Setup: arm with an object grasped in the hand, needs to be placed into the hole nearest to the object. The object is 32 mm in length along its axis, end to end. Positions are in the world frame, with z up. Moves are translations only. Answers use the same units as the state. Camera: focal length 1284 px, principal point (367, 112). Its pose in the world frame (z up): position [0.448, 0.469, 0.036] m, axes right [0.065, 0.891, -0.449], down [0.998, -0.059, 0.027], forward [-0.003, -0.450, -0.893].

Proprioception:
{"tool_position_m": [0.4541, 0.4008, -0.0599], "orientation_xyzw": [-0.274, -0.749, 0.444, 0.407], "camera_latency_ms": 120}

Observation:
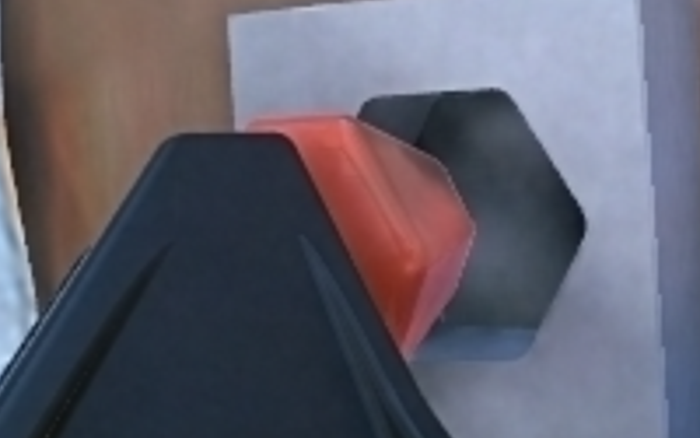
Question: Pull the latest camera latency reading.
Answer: 120 ms
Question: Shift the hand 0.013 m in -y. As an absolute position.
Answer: [0.4541, 0.3878, -0.0599]
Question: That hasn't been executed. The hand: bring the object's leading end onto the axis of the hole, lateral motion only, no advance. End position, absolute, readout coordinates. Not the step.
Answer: [0.4547, 0.4012, -0.0599]
